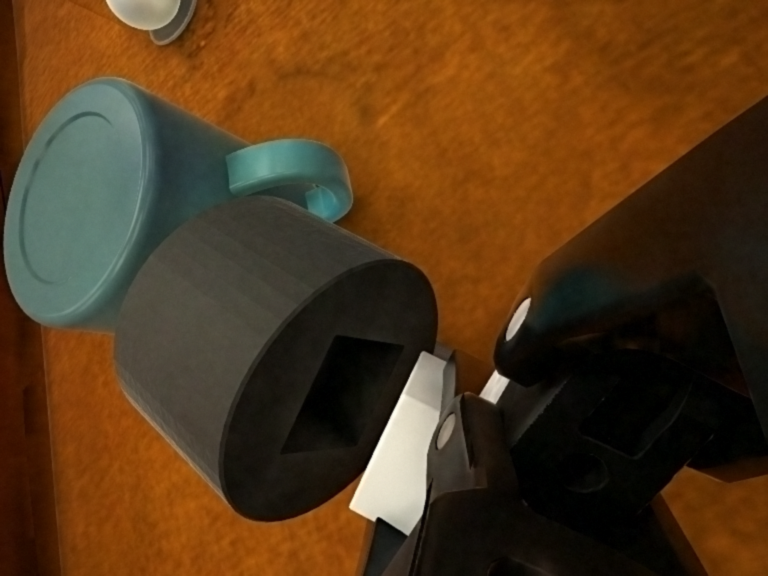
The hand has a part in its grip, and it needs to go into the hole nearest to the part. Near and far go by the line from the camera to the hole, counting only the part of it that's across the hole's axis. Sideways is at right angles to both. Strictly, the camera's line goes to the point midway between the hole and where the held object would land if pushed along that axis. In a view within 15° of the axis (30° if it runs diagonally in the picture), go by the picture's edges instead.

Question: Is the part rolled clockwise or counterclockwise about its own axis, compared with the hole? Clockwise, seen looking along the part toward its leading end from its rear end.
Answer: Counterclockwise
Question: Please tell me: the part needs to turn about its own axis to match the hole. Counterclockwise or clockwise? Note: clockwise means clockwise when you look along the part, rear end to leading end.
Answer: Clockwise
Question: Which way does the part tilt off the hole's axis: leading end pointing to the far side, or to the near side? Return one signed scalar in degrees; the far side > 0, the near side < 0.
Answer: -26
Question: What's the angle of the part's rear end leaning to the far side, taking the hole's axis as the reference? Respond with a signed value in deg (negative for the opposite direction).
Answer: 26
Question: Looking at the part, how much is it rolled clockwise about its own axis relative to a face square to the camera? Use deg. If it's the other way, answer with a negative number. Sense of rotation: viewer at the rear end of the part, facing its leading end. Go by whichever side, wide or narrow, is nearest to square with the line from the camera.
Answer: -27
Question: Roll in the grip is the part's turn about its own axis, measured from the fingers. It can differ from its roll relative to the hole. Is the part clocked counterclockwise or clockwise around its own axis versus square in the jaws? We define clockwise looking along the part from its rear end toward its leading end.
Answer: Counterclockwise
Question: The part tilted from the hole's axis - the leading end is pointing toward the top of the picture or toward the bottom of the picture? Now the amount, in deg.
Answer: 10° down
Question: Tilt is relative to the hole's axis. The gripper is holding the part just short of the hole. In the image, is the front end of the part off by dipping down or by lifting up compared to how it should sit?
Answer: down
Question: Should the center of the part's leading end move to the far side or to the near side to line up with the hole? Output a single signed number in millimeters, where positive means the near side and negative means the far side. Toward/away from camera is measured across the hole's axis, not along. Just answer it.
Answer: -0.2
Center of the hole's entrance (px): (346, 395)
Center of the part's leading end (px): (387, 423)
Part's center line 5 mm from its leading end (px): (411, 435)
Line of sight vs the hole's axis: 59°
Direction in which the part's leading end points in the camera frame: [-0.90, -0.43, 0.10]
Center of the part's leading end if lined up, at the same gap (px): (387, 425)
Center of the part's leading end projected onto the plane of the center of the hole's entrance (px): (347, 394)
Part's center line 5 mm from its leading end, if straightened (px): (407, 437)
